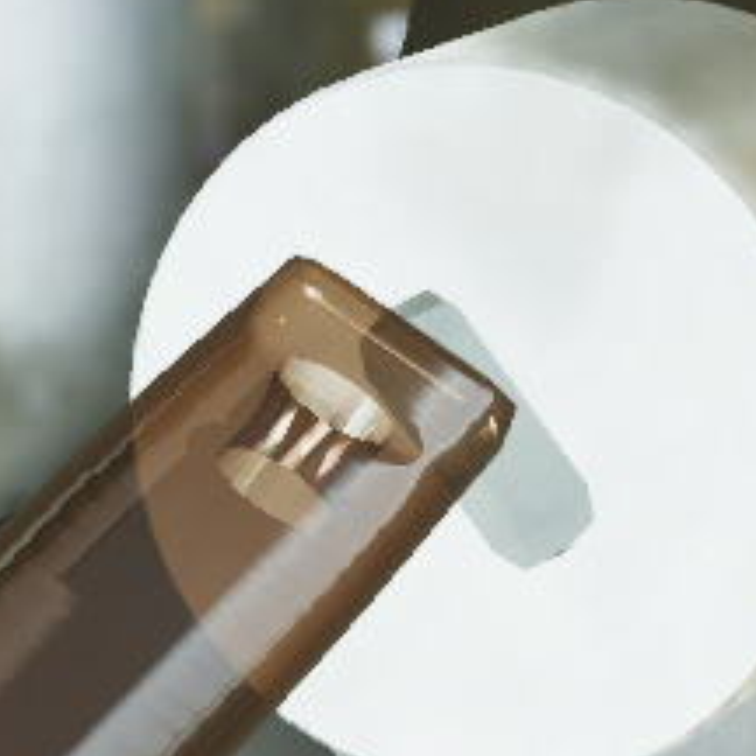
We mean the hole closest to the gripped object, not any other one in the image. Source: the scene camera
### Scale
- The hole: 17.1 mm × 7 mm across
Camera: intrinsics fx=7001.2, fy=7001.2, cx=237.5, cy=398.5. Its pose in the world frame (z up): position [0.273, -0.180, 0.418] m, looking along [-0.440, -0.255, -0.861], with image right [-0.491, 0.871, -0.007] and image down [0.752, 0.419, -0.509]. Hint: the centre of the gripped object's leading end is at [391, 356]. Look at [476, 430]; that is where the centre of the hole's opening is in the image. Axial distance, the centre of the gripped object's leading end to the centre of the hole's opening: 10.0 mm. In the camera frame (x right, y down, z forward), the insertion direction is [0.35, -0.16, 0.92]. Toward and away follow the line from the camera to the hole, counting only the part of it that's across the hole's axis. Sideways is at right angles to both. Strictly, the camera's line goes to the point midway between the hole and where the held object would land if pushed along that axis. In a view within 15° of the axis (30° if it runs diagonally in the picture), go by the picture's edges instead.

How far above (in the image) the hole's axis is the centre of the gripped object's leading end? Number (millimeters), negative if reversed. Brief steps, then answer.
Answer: Leading end at [391, 356], hole at [476, 430]
Gap along the axis ≈ 10.0 mm
Pushed straight in, it lands at [449, 329]
Its miss has a component of 102.4 px up in the image
Scale that way ≈ 17.73 px/mm
Offset = 102.4 / 17.73 = 5.8 mm
Answer: +5.8
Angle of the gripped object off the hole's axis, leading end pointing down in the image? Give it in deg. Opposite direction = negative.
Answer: -7
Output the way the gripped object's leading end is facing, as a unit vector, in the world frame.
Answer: [-0.72, -0.12, -0.68]
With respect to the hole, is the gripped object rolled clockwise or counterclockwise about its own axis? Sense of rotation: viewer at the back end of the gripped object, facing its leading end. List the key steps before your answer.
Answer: Across its leading end, its midline runs from [277, 276] to [505, 436]
Matched to the hole, that would run from [304, 247] to [478, 465]
So it's rolled about 17° counterclockwise
Answer: counterclockwise
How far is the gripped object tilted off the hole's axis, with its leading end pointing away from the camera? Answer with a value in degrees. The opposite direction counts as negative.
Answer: +3
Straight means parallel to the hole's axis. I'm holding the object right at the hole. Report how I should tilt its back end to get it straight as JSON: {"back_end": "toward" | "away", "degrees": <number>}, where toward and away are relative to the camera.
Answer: {"back_end": "away", "degrees": 3}
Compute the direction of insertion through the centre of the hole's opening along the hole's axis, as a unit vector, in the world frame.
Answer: [-0.70, 0.00, -0.72]
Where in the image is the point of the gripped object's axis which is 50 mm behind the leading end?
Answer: [151, 602]
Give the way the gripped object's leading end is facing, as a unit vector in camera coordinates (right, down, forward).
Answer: [0.25, -0.24, 0.94]
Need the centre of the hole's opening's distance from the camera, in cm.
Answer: 39.5 cm
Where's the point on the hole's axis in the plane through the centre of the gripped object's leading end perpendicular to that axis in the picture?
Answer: [418, 459]
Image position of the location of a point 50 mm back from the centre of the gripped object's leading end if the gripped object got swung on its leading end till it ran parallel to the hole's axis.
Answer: [54, 513]
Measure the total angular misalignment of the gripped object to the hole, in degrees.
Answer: 7 degrees
